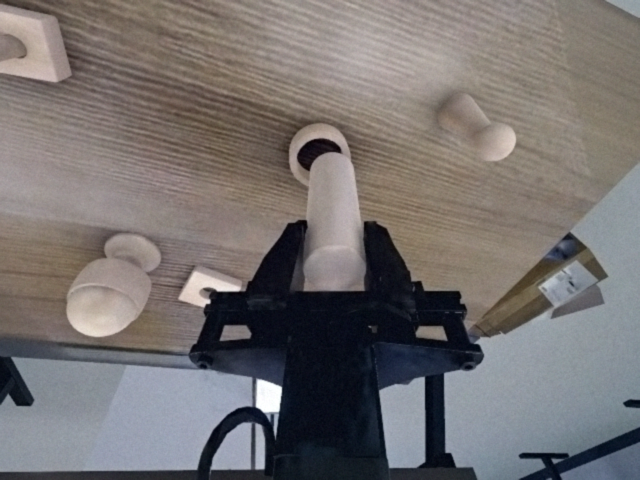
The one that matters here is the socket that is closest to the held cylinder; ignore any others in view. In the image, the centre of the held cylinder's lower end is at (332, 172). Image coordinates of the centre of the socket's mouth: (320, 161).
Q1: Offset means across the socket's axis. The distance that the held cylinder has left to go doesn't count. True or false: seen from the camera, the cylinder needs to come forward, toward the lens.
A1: True
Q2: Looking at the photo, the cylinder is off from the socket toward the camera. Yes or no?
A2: No
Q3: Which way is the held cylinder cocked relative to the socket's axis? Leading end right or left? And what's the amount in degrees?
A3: 5.7° right
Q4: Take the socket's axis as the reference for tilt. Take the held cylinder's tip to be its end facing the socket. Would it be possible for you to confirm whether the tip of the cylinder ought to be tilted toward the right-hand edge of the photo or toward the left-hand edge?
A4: It ought to be tilted toward the left-hand edge.
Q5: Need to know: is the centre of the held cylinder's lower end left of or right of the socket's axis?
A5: right
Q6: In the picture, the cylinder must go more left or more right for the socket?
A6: More left
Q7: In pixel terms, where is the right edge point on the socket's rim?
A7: (343, 156)
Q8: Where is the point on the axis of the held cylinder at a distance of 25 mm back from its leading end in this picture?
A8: (332, 192)
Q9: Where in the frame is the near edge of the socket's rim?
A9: (315, 139)
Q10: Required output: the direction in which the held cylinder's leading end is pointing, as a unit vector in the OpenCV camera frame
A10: [0.02, -0.66, 0.76]
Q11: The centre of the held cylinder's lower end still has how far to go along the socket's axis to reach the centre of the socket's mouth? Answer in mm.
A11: 3.7 mm
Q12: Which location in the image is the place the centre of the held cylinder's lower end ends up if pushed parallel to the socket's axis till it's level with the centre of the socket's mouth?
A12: (331, 169)
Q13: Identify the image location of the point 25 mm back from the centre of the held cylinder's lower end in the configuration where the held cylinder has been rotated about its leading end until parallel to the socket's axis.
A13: (336, 192)
